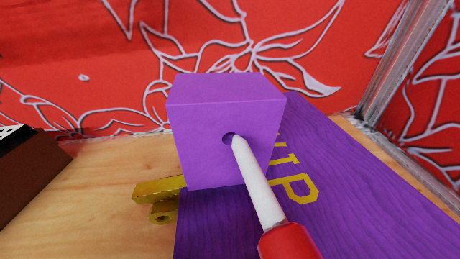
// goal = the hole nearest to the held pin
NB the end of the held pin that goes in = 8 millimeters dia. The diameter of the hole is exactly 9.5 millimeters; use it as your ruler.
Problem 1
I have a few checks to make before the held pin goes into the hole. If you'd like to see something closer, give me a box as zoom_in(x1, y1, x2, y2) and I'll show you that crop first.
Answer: zoom_in(190, 80, 290, 180)
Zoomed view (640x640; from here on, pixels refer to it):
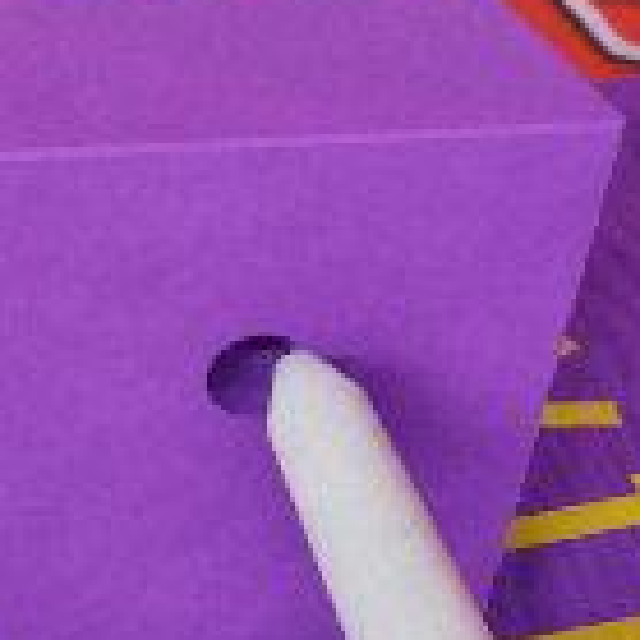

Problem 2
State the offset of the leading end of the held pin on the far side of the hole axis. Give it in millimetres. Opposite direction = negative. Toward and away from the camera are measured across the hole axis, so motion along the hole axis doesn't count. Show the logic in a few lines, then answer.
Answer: Leading end at x=295, y=366, hole at x=259, y=377
Gap along the axis ≈ 5.1 mm
Pushed straight in, it lands at x=284, y=328
Its miss has a component of 41.1 px to the near side
Scale that way ≈ 8.81 px/mm
Offset = 41.1 / 8.81 = 4.7 mm
So: -4.7

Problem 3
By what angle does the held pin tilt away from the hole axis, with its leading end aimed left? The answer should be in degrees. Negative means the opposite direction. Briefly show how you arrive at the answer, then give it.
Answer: Leading end at x=295, y=366
20 mm back along its center line: x=386, y=567
If it were straight, that would be at x=355, y=569
The difference has a component of 30.8 px right
At about 15.62 px/mm, that's 30.8 / 15.62 = 2.0 mm
Its rear end leans asin(2.0 / 20) = 6° that way, so its leading end points left
So: 6

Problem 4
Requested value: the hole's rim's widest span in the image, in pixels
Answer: 108 px

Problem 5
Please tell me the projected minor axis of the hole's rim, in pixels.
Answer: 80 px

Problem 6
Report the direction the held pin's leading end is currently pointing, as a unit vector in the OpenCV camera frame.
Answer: [-0.26, -0.61, 0.75]
